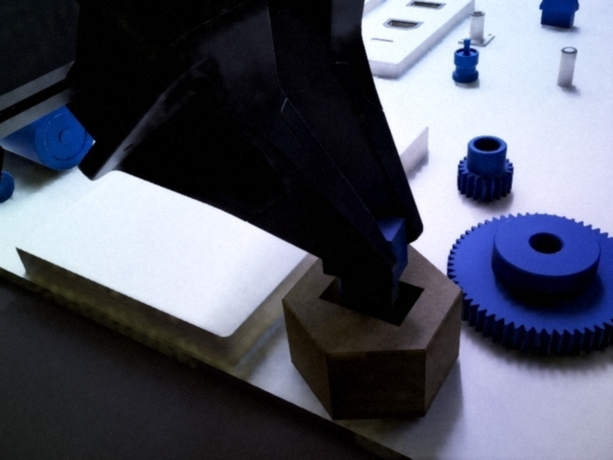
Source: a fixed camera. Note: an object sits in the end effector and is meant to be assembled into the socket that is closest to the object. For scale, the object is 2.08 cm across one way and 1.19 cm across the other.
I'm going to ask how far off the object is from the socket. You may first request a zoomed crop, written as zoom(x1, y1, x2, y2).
zoom(290, 230, 490, 430)
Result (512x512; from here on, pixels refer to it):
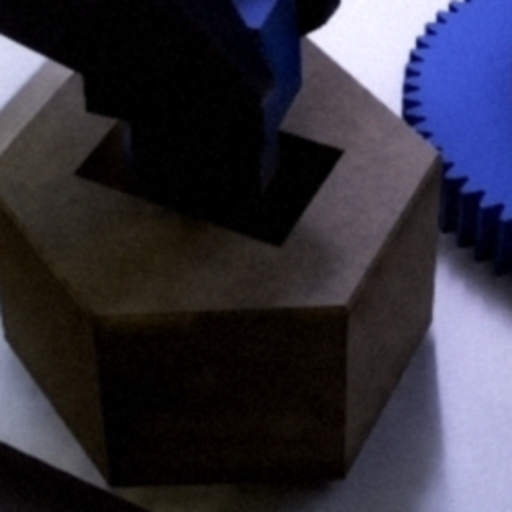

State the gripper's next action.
Tilt the object's top 2 deg toward the viewer, pivoting on its lower end. Turn it 6 deg clockwise, as seen from its top. Move the object 1.9 mm away from the viewer. Then push it straight in.
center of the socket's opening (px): [208, 162]
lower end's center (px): [199, 169]
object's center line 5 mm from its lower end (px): [196, 135]
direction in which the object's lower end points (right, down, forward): [0.11, 0.82, 0.56]

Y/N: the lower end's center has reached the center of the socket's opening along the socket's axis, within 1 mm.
yes
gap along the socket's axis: 0.7 mm
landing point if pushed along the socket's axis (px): [199, 174]
